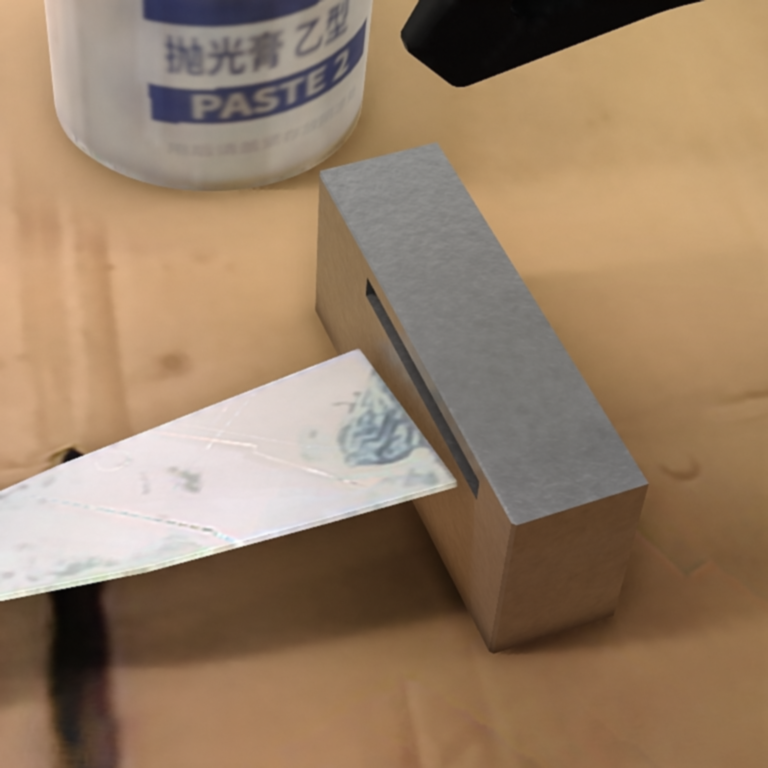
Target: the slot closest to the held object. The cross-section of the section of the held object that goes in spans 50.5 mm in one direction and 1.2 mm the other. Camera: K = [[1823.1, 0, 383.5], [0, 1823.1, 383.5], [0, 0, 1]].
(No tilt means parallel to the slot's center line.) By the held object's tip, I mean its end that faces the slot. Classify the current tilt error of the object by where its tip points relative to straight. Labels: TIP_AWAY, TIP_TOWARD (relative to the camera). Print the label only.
TIP_TOWARD
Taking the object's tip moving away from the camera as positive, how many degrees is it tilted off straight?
-2°
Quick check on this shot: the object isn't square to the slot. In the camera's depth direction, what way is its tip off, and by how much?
Toward the camera, 2°
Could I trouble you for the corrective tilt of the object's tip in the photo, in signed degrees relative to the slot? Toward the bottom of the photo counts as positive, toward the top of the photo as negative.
+2°
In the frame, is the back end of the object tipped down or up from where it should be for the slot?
down
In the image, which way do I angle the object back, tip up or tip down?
Tip down
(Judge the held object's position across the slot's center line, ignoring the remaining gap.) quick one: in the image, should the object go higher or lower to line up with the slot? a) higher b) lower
a
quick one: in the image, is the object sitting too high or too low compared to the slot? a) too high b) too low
b
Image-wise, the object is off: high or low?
Low
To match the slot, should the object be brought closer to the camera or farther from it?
Closer
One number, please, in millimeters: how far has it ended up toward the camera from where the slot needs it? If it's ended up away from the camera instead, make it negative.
-4.5 mm
